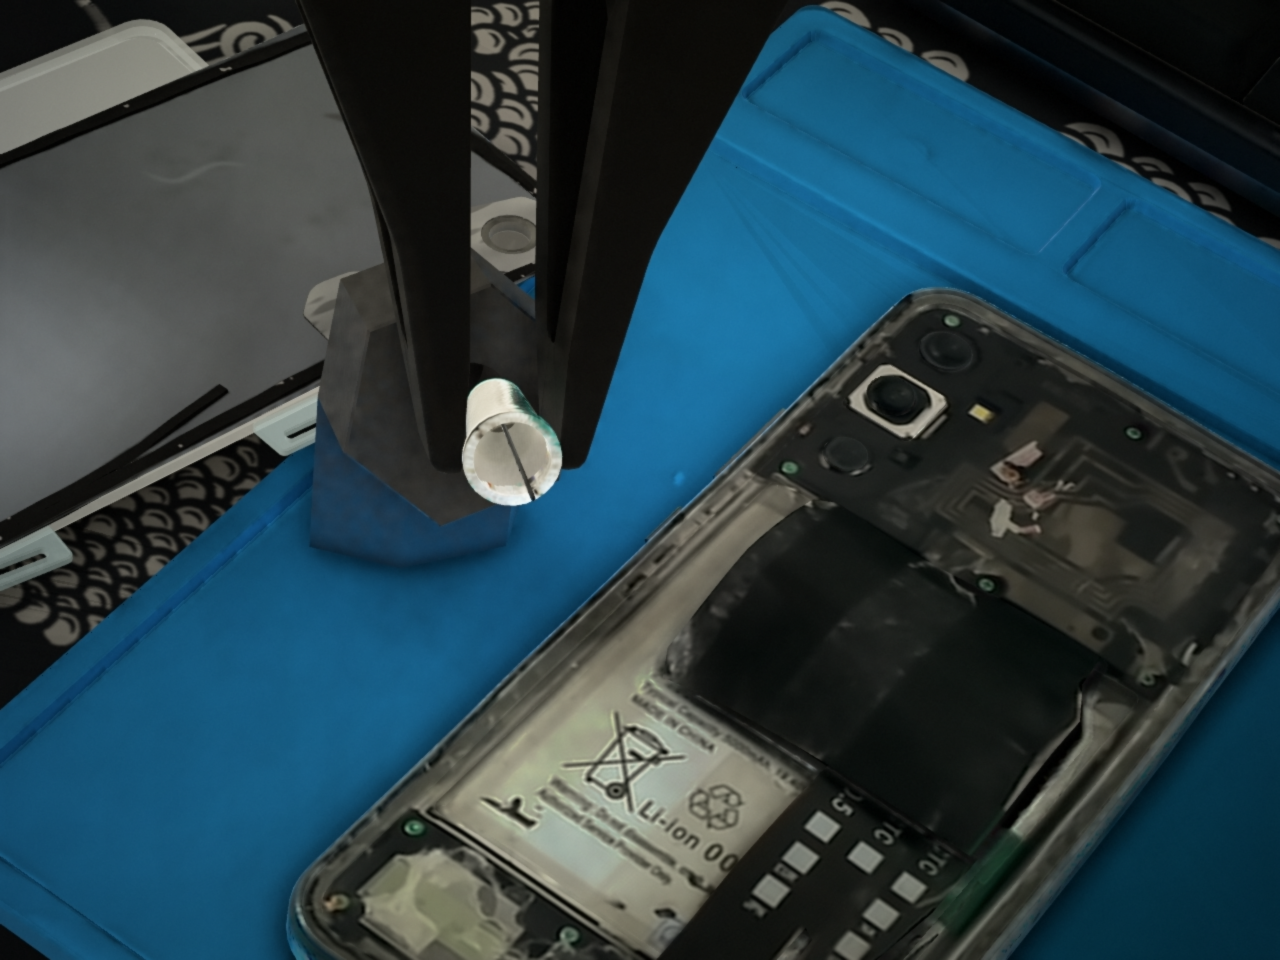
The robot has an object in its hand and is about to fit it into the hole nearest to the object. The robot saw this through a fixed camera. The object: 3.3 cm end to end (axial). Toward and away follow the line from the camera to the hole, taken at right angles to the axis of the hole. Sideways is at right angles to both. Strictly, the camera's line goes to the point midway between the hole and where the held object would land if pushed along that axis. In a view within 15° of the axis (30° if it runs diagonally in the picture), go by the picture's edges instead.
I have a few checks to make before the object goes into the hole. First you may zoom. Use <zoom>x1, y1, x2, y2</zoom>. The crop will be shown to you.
<zoom>380, 170, 730, 520</zoom>
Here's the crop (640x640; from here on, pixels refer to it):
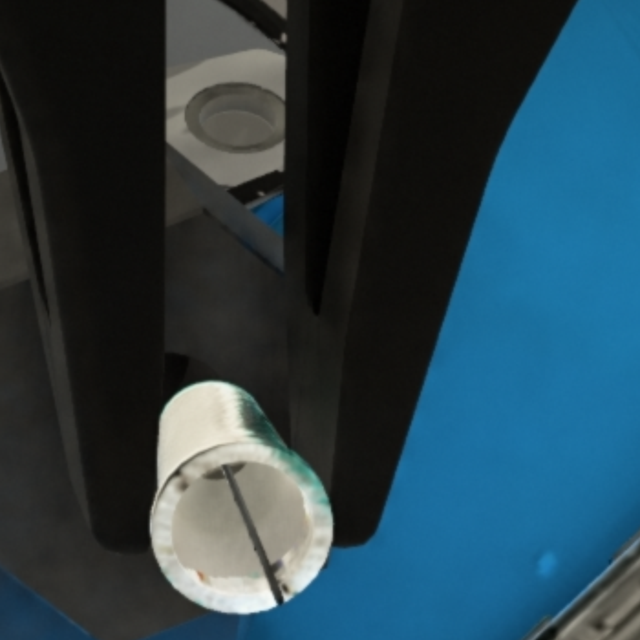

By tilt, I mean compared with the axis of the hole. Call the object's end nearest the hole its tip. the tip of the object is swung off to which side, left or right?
right

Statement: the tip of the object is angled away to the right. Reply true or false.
true

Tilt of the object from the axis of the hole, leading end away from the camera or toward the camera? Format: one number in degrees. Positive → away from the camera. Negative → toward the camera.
3

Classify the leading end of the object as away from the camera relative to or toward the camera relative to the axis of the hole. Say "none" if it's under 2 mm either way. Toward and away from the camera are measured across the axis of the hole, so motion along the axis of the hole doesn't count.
toward

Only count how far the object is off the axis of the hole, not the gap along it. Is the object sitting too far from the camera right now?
No

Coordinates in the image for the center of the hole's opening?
(156, 434)

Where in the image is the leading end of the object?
(210, 430)

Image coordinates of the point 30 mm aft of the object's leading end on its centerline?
(258, 572)

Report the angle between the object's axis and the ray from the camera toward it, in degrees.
18°

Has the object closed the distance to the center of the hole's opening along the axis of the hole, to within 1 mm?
no

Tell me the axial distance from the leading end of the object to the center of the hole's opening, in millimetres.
18 mm

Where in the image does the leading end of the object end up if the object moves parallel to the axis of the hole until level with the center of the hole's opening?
(162, 354)
